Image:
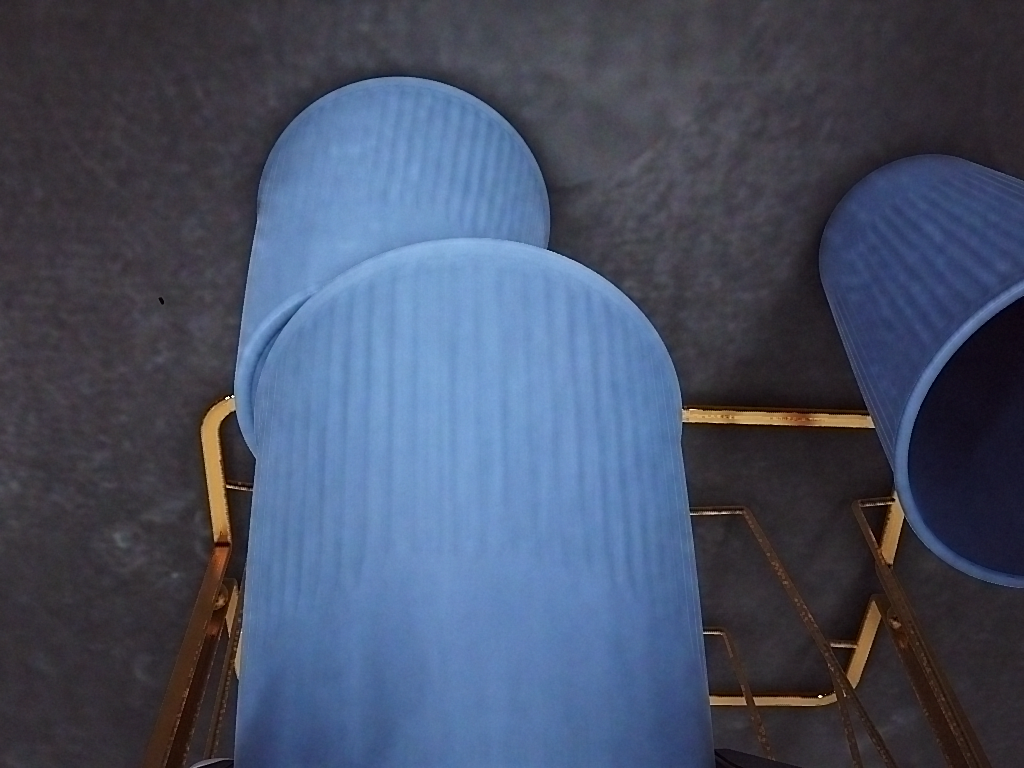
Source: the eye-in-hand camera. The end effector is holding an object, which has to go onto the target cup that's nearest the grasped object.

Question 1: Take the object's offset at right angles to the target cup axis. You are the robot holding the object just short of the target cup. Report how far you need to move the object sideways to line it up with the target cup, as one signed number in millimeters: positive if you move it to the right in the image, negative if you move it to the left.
-19.4 mm
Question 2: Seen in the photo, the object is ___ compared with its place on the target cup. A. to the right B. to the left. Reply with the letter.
A
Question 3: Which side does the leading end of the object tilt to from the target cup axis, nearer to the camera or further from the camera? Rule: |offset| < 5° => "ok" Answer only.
ok
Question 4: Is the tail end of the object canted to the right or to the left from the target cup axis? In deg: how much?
right, 1°
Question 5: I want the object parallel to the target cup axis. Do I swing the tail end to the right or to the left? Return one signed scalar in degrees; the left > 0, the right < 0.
+1
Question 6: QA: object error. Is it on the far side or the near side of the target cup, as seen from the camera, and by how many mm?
Far side, 0.9 mm
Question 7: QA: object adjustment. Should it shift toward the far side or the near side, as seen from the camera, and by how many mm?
Near side, 0.9 mm
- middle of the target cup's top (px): x=375, y=408
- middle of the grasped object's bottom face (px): x=470, y=432
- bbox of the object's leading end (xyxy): [255, 235, 680, 593]
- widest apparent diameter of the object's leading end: 425 px
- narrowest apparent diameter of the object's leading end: 356 px
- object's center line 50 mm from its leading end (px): x=473, y=604
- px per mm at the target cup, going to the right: 5.0
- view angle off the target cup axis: 31°
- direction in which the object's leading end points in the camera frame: [-0.04, -0.50, 0.86]
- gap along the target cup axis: 4.8 mm
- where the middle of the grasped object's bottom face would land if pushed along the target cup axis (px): x=470, y=420
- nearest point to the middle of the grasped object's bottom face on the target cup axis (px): x=373, y=421
